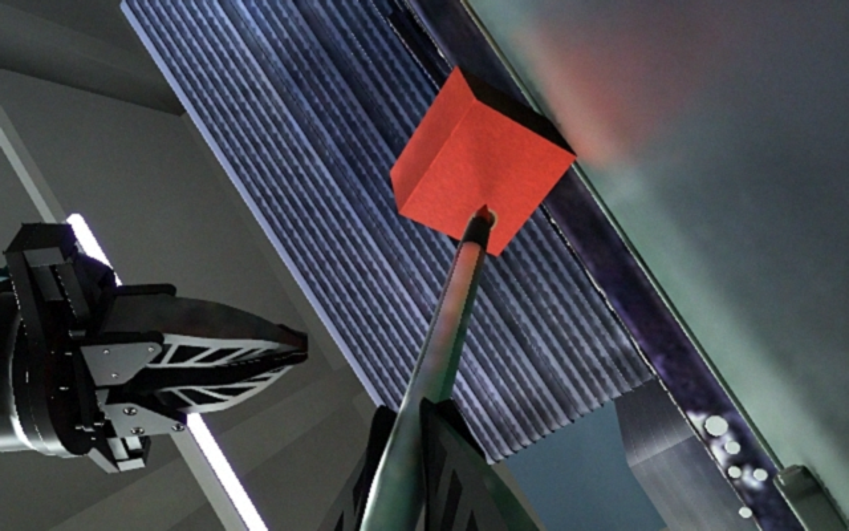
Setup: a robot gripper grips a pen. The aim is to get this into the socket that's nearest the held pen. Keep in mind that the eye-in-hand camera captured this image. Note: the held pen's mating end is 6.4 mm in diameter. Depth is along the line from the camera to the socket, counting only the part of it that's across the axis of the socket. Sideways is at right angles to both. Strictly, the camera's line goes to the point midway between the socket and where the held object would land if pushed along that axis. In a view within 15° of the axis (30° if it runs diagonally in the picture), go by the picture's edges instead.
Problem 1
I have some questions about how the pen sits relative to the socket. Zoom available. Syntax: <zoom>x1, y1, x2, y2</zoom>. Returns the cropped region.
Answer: <zoom>420, 130, 560, 270</zoom>
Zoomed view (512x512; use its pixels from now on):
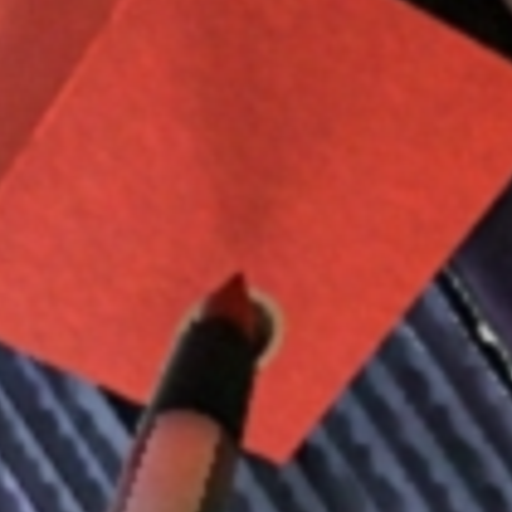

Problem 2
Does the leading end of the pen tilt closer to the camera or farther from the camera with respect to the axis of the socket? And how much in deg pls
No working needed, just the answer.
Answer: farther, 19 deg

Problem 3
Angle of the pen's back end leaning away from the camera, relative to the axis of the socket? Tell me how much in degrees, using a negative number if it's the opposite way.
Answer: -19

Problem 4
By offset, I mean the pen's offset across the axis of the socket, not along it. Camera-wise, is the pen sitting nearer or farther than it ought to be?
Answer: nearer

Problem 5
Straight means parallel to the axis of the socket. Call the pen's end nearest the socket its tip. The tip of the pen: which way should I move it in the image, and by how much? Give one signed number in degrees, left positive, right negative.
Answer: 13°

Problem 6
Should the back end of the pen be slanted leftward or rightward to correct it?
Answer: It should be slanted rightward.

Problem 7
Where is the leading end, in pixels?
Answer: (239, 275)

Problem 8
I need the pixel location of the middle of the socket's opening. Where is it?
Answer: (230, 334)

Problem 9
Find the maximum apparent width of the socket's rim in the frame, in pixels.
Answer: 90 px

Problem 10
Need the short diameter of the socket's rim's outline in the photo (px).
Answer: 72 px

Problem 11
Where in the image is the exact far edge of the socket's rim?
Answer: (244, 367)

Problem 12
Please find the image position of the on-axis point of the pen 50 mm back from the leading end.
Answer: (189, 442)

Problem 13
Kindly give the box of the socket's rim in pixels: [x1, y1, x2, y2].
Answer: [186, 296, 274, 372]

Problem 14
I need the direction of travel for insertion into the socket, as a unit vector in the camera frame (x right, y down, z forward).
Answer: [-0.15, -0.61, 0.78]

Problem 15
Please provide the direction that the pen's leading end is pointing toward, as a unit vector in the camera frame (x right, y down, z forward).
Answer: [0.19, -0.43, 0.88]

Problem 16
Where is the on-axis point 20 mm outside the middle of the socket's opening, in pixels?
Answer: (269, 429)

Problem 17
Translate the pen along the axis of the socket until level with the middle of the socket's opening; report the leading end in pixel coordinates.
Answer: (237, 270)
